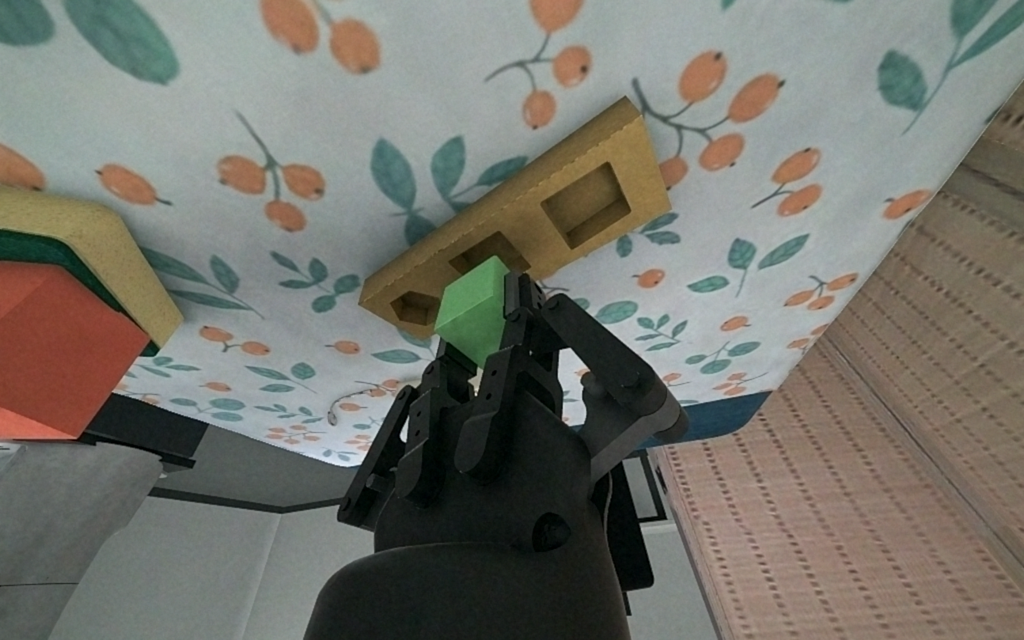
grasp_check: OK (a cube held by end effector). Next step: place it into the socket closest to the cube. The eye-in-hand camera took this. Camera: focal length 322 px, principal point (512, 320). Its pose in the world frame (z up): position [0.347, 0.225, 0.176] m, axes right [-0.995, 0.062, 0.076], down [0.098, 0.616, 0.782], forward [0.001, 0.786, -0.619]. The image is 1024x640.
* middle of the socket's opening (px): (491, 266)
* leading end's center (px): (489, 293)
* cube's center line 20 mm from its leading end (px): (488, 314)
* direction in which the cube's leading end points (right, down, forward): [-0.01, -0.64, 0.77]
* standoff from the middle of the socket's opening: 20.7 mm
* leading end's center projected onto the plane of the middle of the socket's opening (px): (488, 269)
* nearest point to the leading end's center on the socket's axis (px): (493, 290)
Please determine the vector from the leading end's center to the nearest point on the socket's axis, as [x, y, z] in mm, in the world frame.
[-2.3, -2.2, 0.0]
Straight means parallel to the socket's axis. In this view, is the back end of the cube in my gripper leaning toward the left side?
Yes
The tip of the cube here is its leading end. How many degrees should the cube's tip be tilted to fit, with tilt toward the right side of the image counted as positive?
-4°
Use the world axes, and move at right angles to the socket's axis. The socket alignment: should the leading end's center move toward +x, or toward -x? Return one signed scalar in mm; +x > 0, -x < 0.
-2.3
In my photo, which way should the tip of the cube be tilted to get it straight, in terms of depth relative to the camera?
Toward the camera
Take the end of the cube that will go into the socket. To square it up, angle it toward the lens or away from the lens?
Toward the lens
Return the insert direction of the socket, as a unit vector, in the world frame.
[0.00, 0.00, -1.00]
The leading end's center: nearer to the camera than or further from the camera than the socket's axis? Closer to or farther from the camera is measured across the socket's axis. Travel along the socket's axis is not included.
further
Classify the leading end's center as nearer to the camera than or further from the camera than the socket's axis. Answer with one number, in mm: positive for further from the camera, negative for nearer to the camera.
+2.4
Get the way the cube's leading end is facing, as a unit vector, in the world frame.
[-0.05, 0.21, -0.98]
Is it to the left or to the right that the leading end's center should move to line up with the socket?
right
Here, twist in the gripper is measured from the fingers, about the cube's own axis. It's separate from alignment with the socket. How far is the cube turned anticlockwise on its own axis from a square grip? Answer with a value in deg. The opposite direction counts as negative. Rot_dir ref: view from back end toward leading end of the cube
-2
